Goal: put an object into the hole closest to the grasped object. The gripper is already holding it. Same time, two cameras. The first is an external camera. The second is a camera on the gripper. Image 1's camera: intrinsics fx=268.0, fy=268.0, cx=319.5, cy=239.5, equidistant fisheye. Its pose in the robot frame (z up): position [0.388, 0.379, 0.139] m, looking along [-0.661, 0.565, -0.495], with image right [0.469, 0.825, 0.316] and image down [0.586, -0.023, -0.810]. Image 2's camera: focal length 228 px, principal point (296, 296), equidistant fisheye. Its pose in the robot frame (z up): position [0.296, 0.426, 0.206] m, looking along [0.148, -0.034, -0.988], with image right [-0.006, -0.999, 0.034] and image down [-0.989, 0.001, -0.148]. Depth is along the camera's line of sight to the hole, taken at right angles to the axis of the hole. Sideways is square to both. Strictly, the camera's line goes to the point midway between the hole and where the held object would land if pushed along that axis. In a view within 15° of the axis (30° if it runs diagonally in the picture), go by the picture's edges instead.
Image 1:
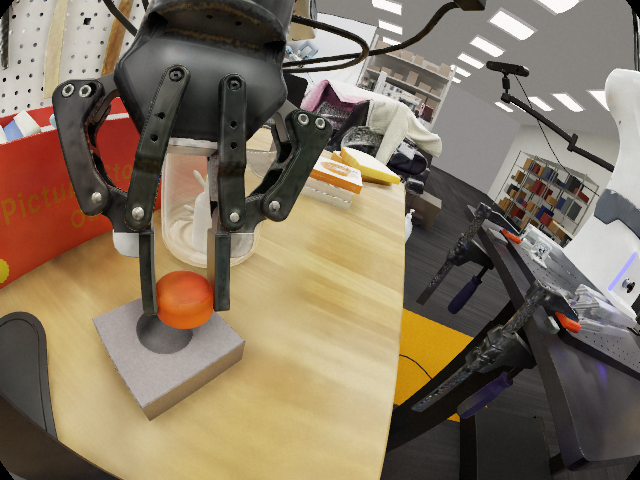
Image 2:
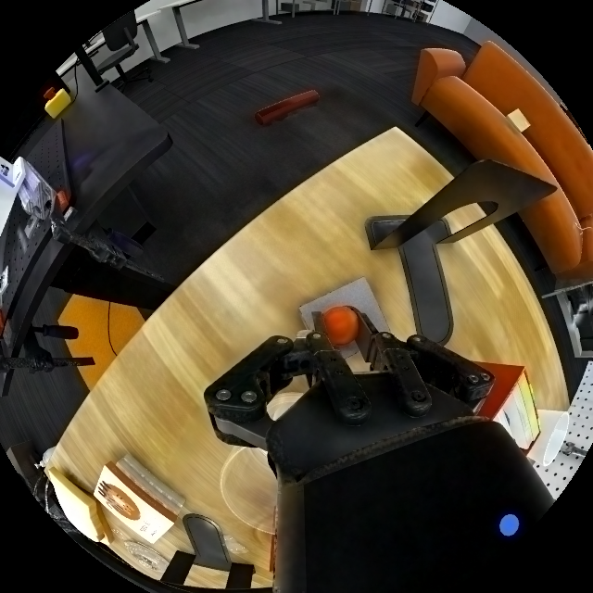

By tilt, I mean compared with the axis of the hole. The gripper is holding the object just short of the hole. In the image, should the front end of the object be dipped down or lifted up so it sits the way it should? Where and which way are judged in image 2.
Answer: down
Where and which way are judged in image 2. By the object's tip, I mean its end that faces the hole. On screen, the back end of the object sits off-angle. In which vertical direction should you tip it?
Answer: Up
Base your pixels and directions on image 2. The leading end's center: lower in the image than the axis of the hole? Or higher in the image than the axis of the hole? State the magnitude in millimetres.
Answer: Lower, 1.3 mm
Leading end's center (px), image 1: (184, 307)
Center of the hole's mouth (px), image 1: (164, 328)
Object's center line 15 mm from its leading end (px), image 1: (183, 283)
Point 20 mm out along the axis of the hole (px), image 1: (161, 303)
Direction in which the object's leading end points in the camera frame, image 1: [-0.25, 0.87, 0.42]
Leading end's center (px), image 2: (337, 325)
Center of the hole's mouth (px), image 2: (347, 323)
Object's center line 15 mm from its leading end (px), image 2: (341, 327)
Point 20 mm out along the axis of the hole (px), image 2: (353, 323)
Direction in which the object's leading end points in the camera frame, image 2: [-0.05, 0.03, 1.00]
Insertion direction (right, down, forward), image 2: [-0.03, 0.15, 0.99]
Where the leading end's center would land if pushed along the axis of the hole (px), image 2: (333, 325)
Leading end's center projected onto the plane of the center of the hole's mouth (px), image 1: (185, 324)
